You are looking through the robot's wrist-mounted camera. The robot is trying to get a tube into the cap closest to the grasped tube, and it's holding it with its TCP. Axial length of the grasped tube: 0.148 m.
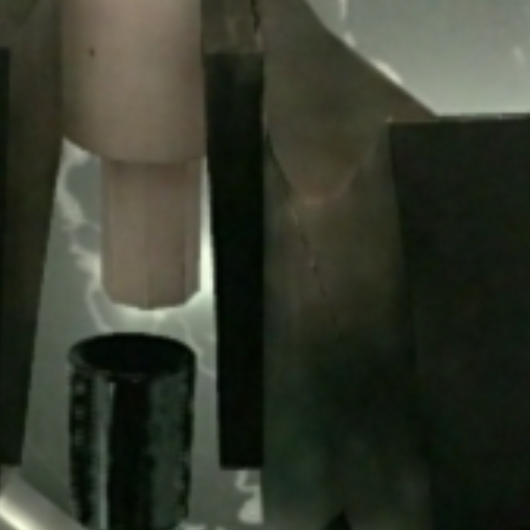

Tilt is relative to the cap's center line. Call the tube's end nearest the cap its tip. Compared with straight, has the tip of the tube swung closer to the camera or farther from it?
farther
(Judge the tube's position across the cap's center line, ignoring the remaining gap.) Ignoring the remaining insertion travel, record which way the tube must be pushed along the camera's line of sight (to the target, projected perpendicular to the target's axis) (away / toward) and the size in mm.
Toward, 2.0 mm
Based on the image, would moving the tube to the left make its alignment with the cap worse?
No
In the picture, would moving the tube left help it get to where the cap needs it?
Yes
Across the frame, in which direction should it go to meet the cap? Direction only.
left
